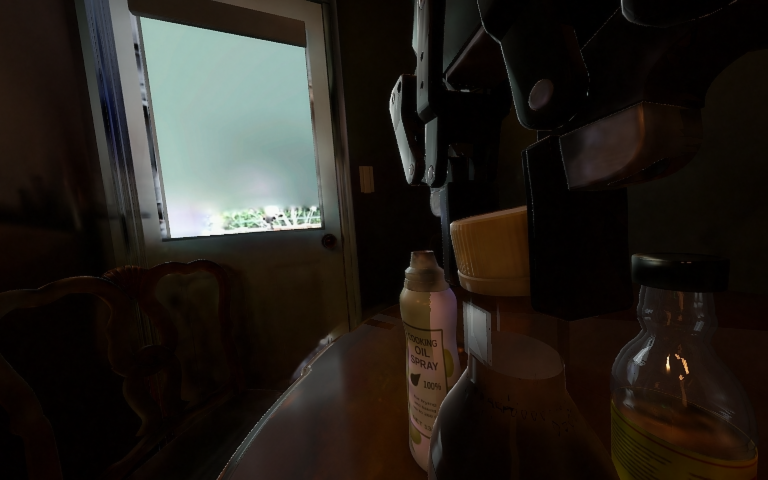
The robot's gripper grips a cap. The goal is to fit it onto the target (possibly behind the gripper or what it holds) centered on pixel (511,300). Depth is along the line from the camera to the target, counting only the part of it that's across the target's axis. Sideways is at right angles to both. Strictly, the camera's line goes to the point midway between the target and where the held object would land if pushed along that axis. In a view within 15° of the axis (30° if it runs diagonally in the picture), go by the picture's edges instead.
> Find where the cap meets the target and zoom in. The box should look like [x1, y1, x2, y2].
[470, 160, 680, 370]
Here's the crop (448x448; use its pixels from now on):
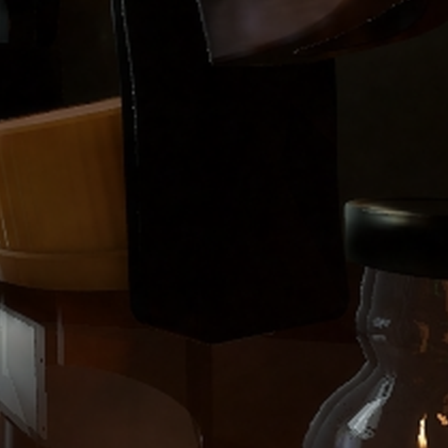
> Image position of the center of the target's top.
(87, 298)
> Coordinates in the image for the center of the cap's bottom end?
(99, 247)
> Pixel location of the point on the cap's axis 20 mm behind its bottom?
(73, 110)
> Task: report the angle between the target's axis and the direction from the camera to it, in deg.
71°
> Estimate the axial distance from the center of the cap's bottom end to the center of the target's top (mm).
7 mm
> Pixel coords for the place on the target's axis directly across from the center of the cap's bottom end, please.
(86, 250)
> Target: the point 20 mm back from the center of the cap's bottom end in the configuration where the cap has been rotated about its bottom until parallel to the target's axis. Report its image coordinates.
(95, 107)
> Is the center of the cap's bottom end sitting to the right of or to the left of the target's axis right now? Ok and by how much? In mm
right, 2 mm
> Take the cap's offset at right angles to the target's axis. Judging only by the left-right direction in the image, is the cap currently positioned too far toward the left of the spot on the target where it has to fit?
No
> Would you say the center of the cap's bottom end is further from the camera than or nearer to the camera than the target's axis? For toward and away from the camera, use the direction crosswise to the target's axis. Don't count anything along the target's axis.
further
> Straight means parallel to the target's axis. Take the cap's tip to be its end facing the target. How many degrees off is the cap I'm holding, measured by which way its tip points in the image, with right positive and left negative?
8°
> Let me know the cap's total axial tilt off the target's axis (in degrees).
9°
